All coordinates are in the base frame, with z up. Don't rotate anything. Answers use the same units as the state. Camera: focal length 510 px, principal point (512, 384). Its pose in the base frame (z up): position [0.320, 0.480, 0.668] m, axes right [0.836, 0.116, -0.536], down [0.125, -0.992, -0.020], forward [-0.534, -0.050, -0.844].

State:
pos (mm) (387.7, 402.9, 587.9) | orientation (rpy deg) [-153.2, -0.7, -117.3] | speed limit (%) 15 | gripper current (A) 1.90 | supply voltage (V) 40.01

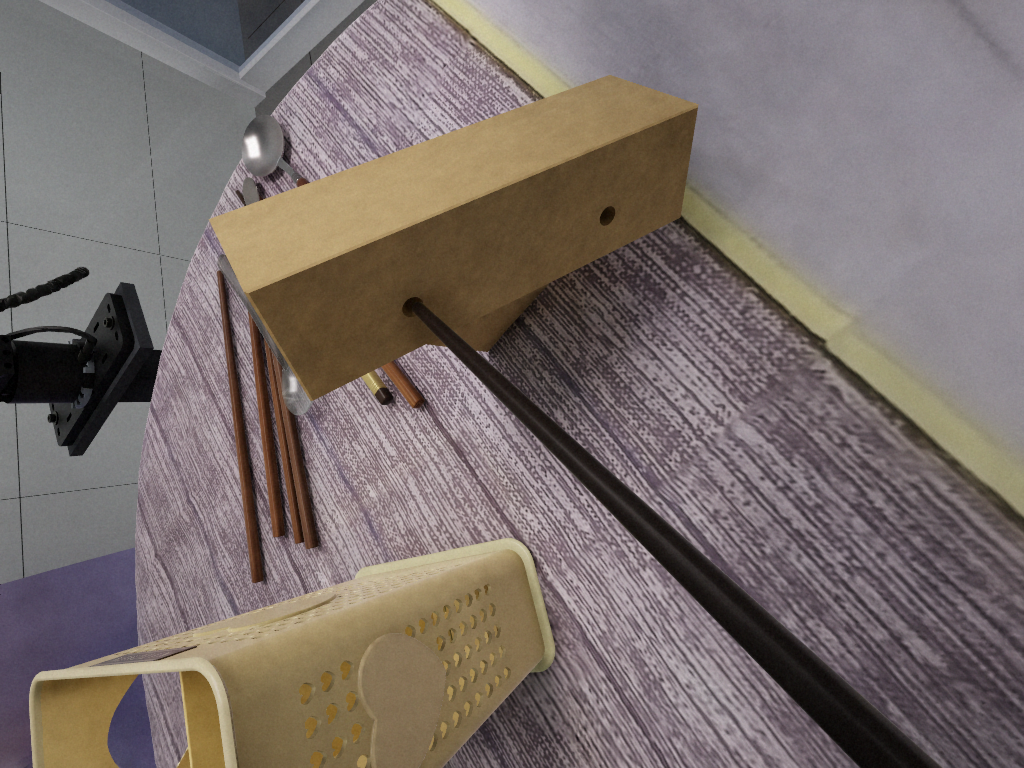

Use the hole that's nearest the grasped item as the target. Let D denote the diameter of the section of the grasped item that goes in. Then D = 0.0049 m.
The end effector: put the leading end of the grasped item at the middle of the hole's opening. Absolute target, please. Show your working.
Now at (387.7, 402.9, 587.9)
Move by (-1.6, -0.3, -0.4)
x: 387.7 - 1.6 = 386.1
y: 402.9 - 0.3 = 402.6
z: 587.9 - 0.4 = 587.5
Final answer: (386.1, 402.6, 587.5)
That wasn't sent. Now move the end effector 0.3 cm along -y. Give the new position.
(387.7, 399.9, 587.9)
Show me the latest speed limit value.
15%
